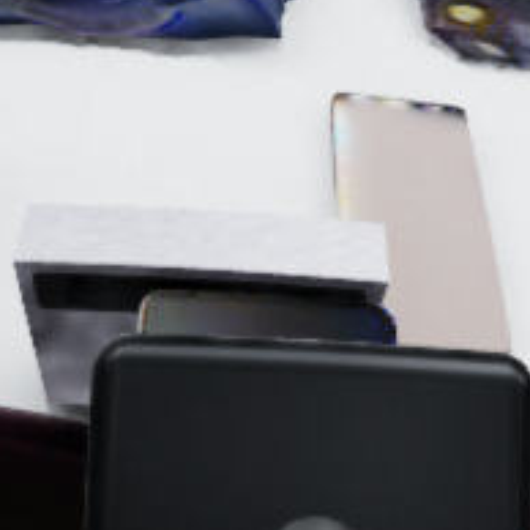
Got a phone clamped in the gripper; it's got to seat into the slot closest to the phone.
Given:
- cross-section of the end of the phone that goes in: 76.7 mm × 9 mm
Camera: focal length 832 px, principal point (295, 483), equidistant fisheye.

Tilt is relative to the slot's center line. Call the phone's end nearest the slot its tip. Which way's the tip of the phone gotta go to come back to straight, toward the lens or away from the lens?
Away
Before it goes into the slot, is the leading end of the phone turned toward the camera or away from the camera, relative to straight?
toward
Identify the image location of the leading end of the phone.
(269, 300)
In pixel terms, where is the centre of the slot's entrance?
(197, 297)
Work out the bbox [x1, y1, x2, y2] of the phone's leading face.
[149, 286, 389, 317]
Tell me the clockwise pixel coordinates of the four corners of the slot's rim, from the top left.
(61, 276), (335, 291), (328, 321), (67, 306)
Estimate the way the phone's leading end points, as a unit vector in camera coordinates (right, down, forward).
[0.02, -0.94, 0.34]
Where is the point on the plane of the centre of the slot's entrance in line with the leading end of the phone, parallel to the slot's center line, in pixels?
(269, 299)
